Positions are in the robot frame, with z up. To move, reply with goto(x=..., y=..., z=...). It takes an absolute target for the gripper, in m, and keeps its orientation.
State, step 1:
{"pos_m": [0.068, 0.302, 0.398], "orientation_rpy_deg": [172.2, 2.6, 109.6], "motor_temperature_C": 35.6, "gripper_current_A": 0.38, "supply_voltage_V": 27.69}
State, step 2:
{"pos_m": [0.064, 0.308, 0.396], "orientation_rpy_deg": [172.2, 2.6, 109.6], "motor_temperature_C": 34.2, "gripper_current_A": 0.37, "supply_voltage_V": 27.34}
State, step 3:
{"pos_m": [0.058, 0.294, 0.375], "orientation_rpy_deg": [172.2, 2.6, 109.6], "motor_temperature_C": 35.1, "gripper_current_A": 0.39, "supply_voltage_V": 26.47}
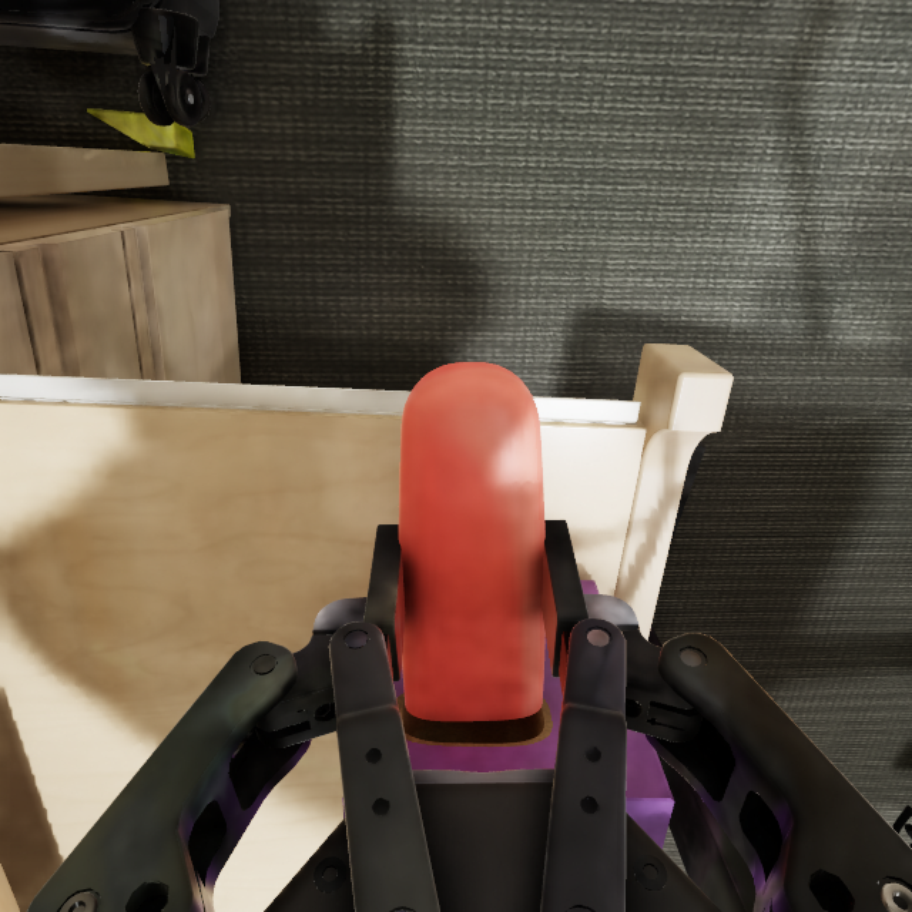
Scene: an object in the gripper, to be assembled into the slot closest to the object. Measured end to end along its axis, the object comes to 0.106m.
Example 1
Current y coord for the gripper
0.294 m
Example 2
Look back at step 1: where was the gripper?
[0.068, 0.302, 0.398]
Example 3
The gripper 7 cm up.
goto(x=0.058, y=0.294, z=0.445)
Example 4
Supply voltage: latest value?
26.47 V
